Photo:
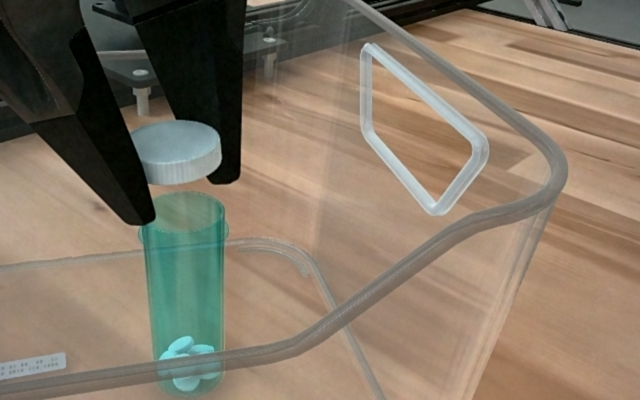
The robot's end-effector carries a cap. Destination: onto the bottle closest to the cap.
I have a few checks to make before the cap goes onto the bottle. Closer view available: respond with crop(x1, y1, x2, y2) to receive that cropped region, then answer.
crop(30, 80, 240, 290)
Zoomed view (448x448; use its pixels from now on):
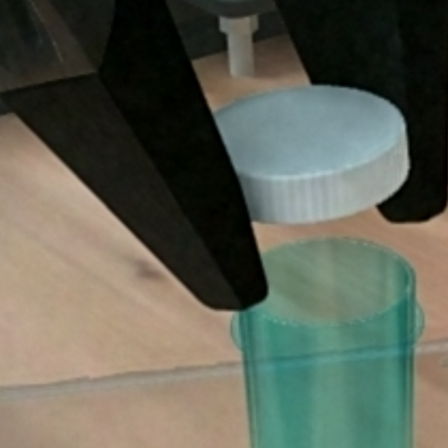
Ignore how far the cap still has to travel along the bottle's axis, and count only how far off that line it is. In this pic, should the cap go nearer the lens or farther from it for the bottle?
Nearer
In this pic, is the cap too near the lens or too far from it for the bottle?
Too far
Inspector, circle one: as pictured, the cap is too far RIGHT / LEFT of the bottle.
Left
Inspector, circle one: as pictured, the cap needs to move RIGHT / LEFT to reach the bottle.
Right
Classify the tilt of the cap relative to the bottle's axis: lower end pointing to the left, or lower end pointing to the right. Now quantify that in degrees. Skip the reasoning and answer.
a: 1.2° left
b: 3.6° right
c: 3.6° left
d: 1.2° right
b
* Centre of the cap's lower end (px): (304, 174)
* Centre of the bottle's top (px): (326, 278)
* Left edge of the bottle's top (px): (235, 283)
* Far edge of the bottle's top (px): (324, 236)
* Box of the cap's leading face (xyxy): [197, 128, 408, 226]
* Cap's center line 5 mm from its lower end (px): (300, 139)
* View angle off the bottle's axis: 59.5°
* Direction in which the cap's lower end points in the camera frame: [-0.01, 0.86, 0.52]
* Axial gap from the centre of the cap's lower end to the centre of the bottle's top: 13 mm
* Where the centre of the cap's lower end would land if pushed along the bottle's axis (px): (308, 262)
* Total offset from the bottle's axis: 5 mm
